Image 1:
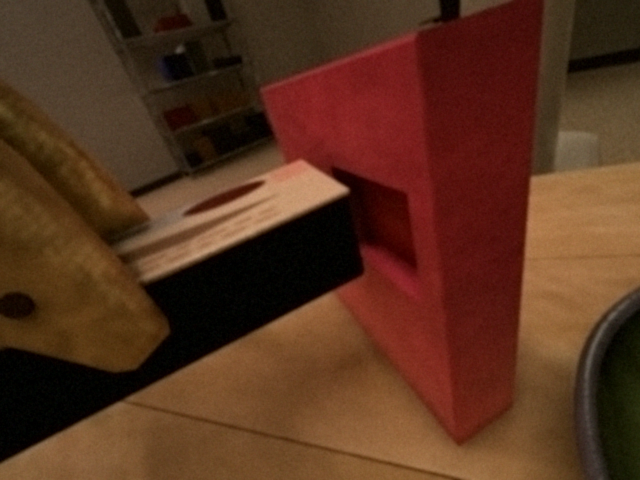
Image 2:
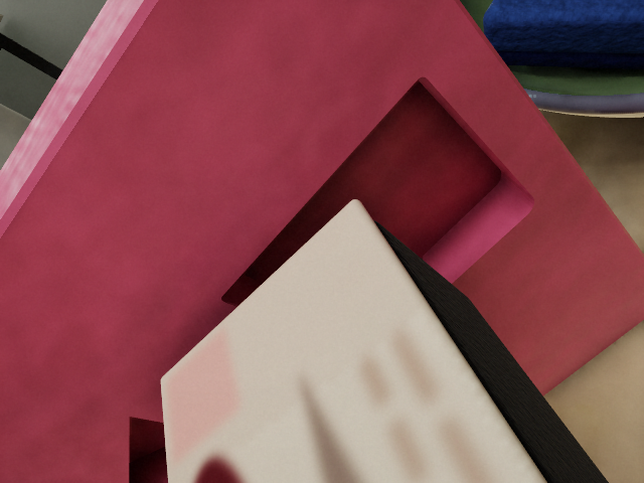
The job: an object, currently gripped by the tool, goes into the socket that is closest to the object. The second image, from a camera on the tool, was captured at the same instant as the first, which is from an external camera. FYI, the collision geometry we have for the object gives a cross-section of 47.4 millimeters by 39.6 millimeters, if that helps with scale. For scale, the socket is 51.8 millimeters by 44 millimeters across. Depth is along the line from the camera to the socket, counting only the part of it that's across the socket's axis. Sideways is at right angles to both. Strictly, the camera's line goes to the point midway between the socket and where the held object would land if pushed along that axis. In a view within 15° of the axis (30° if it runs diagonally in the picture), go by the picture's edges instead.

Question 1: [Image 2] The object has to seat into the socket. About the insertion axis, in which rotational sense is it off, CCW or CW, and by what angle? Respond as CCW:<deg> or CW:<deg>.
CW:4

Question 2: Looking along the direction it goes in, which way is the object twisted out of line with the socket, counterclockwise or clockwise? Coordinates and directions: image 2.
It's twisted 4° clockwise out of line.

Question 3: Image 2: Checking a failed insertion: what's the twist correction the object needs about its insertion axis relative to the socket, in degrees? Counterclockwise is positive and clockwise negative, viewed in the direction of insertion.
4°

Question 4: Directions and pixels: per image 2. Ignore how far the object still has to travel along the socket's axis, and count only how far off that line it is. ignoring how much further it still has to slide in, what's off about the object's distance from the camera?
it's too far

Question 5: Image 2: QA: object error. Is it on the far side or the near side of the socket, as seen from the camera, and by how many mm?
Far side, 3.5 mm

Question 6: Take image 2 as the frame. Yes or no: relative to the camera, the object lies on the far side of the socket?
Yes

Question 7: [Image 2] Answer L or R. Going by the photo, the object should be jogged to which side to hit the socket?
R

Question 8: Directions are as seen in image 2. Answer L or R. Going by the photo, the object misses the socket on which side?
L

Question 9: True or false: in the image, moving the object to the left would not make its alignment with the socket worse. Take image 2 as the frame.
False
